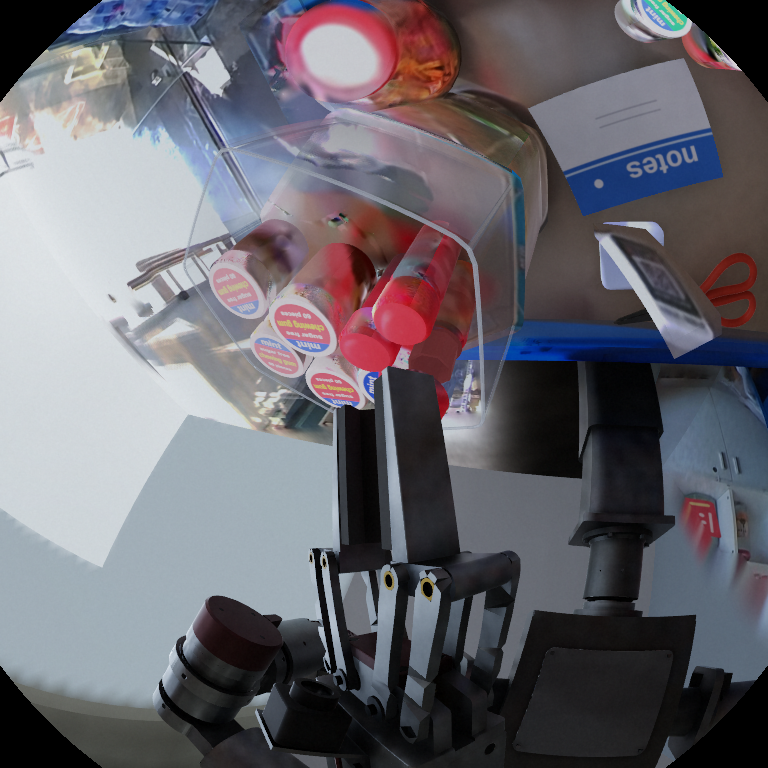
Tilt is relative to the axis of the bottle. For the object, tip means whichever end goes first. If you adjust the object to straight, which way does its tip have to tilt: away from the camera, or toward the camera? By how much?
Toward the camera, 6.6 degrees
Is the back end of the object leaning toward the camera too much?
Yes
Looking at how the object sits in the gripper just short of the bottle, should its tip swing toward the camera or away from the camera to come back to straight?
Its tip should swing 6.6° toward the camera.
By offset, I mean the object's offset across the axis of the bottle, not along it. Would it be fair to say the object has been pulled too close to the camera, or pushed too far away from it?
pulled
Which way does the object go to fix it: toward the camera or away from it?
Away from the camera, 2.3 mm.
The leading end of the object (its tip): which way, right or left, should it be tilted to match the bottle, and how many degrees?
Left, 11.3°
